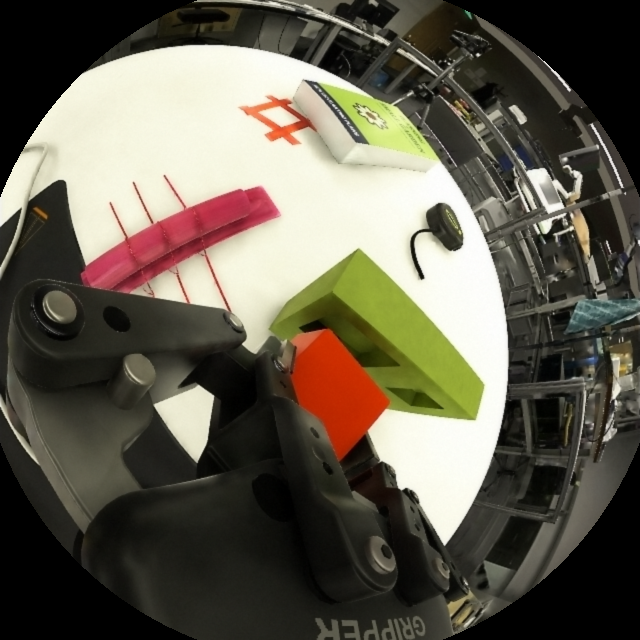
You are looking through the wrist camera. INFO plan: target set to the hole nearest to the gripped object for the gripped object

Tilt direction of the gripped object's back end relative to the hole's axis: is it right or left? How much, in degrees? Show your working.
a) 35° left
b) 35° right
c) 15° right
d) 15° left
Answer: Leading end at (340, 364)
20 mm back along its center line: (315, 390)
If it were straight, that would be at (323, 396)
The difference has a component of 10.0 px left
At about 1.91 px/mm, that's 10.0 / 1.91 = 5.2 mm
Its back end leans asin(5.2 / 20) = 15° that way, so its leading end points right
Answer: d
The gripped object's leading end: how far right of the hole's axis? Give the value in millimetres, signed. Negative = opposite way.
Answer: 2.4
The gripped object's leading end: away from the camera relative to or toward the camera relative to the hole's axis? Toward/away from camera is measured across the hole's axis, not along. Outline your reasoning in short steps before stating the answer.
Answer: Leading end at (340, 364), hole at (345, 345)
Gap along the axis ≈ 15.4 mm
Pushed straight in, it lands at (352, 341)
Its miss has a component of 7.1 px toward the camera
Scale that way ≈ 0.64 px/mm
Offset = 7.1 / 0.64 = 11.1 mm
Answer: Toward
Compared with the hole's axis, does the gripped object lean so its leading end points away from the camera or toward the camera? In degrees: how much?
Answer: Toward, 1°
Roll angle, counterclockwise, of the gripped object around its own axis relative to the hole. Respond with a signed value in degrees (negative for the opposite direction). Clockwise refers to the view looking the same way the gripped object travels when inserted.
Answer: 2
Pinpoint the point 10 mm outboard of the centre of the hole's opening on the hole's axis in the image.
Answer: (338, 359)
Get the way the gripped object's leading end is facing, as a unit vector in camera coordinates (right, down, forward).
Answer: [0.69, -0.65, 0.33]
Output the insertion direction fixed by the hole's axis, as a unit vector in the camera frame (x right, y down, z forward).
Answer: [0.47, -0.78, 0.40]
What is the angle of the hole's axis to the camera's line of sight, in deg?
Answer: 69°
